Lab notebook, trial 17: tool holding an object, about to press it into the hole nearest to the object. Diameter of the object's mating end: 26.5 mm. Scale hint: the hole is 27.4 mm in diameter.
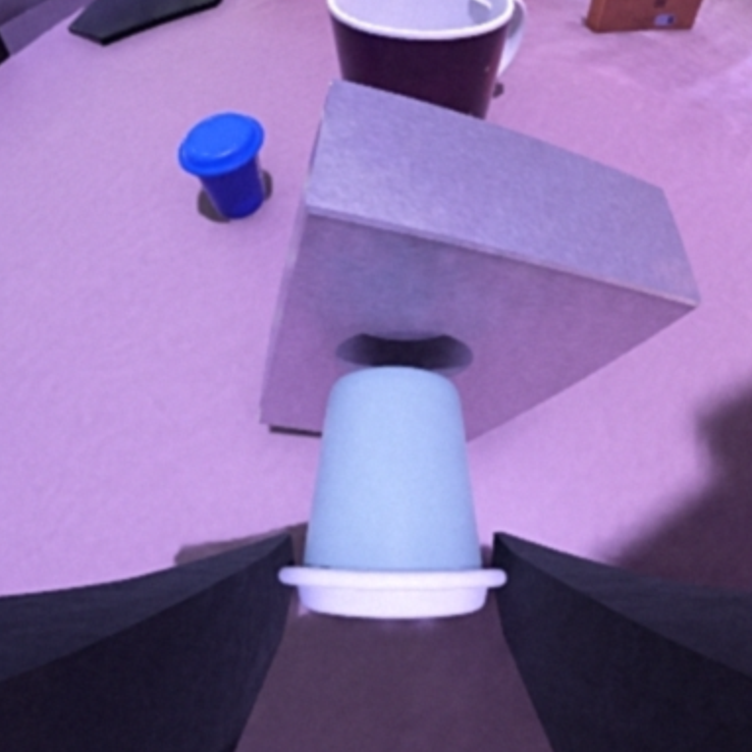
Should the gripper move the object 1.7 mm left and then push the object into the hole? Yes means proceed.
No. That move goes the wrong way. Swing the object's rear end 2° away from the camera, pivoting on its leading end. Shift the object 1.7 mm right. Then push it straight in.
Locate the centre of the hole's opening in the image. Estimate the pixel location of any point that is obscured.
(403, 359)
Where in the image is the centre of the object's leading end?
(394, 389)
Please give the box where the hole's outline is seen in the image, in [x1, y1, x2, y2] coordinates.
[334, 328, 472, 383]
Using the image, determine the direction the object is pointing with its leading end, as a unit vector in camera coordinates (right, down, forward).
[0.00, -0.84, 0.55]
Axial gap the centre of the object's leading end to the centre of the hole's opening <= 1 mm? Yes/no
no
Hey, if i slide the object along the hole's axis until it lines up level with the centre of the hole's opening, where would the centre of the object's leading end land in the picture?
(395, 360)
